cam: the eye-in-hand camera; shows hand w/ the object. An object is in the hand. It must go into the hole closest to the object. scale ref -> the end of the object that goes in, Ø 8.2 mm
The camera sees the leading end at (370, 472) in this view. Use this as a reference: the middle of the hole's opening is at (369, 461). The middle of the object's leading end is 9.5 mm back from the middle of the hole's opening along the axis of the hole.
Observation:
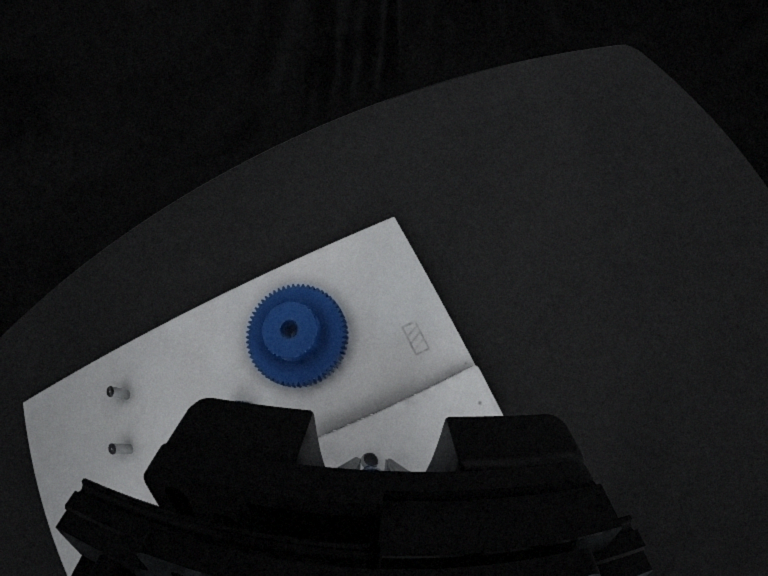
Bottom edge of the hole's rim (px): (369, 469)
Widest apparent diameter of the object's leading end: 16 px
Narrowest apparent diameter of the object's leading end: 15 px
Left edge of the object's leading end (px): (361, 472)
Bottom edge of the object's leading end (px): (370, 480)
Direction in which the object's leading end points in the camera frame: [-0.06, 0.36, 0.93]
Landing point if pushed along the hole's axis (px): (371, 470)
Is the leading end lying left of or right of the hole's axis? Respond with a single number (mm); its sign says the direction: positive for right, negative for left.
1
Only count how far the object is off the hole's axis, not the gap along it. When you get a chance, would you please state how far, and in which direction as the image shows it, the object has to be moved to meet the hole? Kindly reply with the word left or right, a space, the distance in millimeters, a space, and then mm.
left 1 mm
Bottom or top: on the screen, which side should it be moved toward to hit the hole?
top
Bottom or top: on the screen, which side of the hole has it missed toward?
bottom
